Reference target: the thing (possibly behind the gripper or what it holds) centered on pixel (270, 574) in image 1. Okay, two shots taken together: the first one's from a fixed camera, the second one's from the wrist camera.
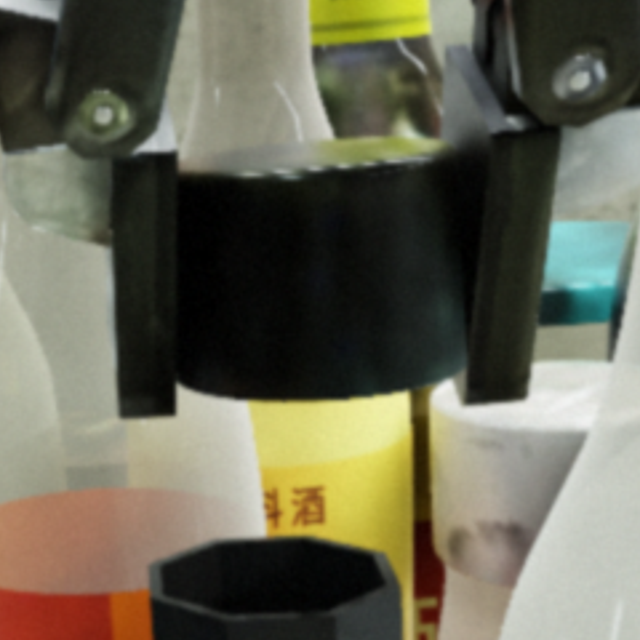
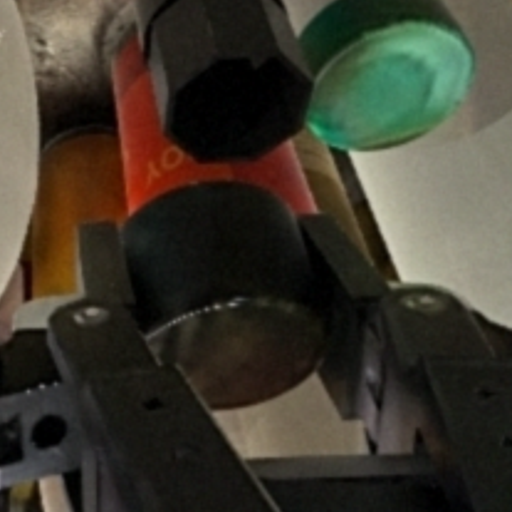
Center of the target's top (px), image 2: [236, 110]
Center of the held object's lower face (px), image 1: [317, 368]
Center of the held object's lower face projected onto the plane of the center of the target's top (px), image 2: [186, 169]
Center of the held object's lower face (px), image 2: [203, 245]
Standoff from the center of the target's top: 20.1 mm

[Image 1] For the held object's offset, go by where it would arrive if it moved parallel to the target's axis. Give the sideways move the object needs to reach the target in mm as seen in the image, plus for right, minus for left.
-6.6 mm

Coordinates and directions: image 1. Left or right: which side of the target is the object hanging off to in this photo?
right
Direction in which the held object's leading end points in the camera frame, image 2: [-0.04, -0.74, 0.68]
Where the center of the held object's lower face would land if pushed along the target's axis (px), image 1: [325, 530]
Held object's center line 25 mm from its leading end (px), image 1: [305, 157]
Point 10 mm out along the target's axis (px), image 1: [265, 489]

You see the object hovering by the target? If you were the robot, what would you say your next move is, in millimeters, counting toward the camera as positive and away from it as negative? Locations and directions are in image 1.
+15.4 mm

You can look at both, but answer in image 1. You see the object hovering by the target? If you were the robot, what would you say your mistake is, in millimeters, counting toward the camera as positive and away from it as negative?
-15.4 mm
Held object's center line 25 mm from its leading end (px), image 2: [228, 358]
